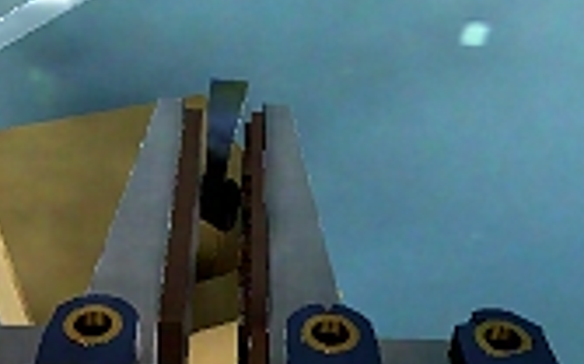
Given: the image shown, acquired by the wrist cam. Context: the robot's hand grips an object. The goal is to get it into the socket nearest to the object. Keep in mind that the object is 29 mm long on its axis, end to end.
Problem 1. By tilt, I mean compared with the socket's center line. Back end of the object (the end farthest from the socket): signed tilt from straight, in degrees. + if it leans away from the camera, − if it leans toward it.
3°
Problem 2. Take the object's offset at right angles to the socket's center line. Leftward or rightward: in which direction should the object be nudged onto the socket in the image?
Leftward
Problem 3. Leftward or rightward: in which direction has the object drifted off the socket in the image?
Rightward
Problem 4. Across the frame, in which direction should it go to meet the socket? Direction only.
left
